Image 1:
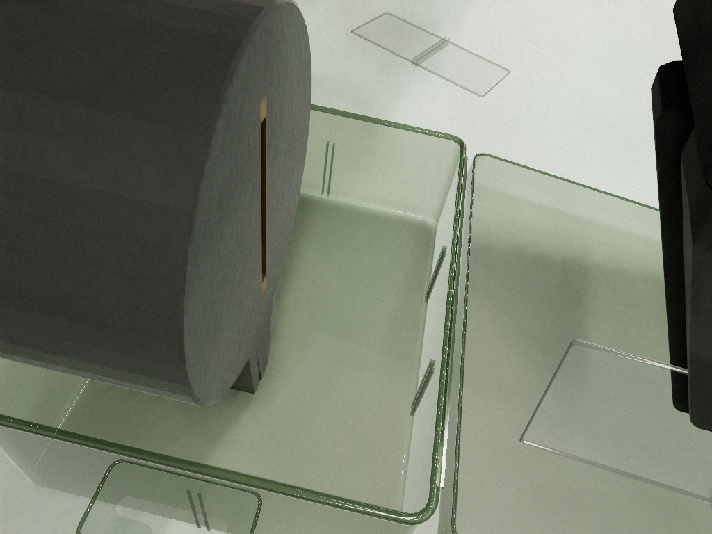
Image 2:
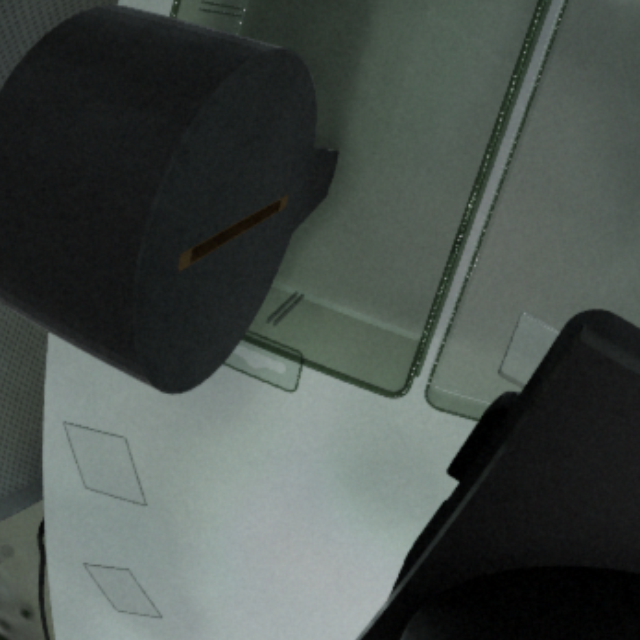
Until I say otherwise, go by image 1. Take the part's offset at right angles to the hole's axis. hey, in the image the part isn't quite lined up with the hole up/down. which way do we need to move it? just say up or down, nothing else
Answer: up
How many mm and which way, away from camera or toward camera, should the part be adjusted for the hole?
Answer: 11.3 mm toward the camera.
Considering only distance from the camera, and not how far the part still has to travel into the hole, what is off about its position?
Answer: It is too far from the camera
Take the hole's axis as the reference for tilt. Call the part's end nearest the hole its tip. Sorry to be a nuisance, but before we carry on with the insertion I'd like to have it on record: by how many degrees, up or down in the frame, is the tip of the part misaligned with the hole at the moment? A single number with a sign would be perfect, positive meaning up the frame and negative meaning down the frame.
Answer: +2°
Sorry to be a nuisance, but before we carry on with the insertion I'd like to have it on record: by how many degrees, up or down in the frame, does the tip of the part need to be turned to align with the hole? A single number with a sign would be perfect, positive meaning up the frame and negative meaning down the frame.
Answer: -2°
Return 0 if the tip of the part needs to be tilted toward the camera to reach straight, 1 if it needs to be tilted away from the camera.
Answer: 0
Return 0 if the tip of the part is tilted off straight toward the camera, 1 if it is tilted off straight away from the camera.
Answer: 1
